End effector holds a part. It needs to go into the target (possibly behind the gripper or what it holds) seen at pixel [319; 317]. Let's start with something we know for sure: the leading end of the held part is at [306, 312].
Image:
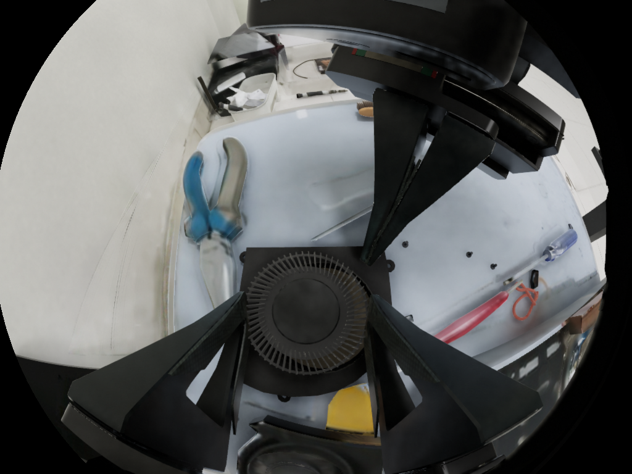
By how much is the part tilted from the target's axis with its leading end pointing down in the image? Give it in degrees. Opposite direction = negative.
7
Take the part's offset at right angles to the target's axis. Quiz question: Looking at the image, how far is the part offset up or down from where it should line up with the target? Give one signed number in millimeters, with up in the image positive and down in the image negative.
+2.4 mm
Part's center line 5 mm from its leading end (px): [305, 310]
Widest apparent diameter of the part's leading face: 123 px
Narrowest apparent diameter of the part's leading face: 119 px
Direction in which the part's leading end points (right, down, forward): [-0.02, 0.47, 0.88]
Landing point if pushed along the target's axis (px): [310, 313]
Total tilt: 10°
